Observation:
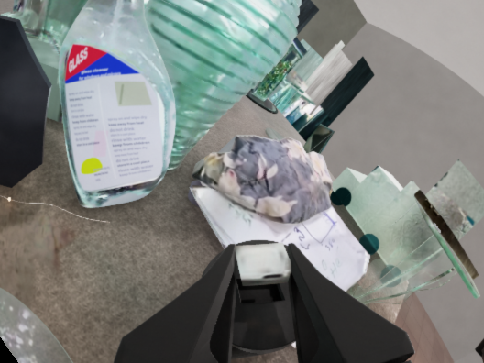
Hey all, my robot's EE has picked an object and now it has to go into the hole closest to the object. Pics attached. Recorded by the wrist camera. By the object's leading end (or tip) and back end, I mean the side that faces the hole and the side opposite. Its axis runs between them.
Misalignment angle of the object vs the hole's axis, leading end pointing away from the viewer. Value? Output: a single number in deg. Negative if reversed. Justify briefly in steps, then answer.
If it were straight, the object would be seen about 25° from end-on
It's seen about 24° from end-on
Its back end leans 25 - 24 = 1° toward the viewer, so its leading end points away from the viewer
Final answer: 1

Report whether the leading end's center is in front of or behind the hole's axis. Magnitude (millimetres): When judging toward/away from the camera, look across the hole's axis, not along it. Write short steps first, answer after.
Leading end at (262, 271), hole at (260, 289)
Gap along the axis ≈ 21.3 mm
Pushed straight in, it lands at (262, 285)
Its miss has a component of 3.9 px away from the viewer
Scale that way ≈ 1.45 px/mm
Offset = 3.9 / 1.45 = 2.7 mm
Final answer: 2.7 mm behind
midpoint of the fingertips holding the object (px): (261, 252)
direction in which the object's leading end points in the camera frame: [-0.03, 0.78, 0.63]
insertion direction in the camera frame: [-0.02, 0.79, 0.61]
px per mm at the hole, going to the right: 1.6
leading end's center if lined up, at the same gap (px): (259, 276)
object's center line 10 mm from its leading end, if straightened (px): (262, 263)
